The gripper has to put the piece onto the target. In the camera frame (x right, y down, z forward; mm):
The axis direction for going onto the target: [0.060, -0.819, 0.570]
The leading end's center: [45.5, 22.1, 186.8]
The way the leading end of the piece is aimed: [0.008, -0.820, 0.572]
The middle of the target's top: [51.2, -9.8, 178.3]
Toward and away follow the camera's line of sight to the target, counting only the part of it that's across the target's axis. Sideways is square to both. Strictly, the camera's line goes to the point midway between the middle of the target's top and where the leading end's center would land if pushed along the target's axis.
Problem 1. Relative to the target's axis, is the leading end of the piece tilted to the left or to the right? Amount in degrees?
left, 3°
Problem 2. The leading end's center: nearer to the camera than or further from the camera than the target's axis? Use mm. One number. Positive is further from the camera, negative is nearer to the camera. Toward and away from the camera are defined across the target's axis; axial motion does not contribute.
23.2
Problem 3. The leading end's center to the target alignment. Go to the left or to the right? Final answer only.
right
